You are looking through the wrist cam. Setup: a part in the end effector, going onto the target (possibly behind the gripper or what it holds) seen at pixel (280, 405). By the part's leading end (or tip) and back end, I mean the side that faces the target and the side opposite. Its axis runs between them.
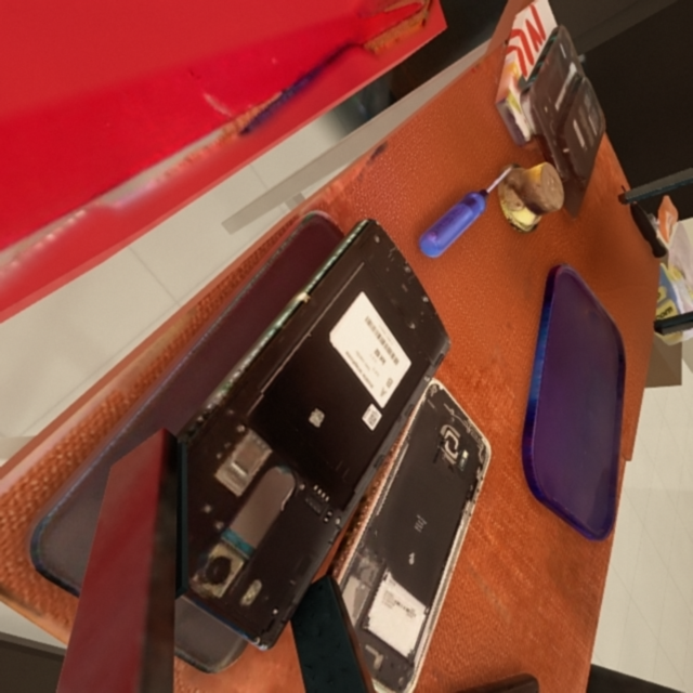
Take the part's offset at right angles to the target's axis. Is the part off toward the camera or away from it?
away
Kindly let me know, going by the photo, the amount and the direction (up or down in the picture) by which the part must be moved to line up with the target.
Up, 3 mm
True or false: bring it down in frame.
False
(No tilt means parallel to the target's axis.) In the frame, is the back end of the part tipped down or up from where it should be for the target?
down
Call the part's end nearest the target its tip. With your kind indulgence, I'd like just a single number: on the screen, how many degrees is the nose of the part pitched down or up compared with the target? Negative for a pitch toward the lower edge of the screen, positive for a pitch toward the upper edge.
+8.3°
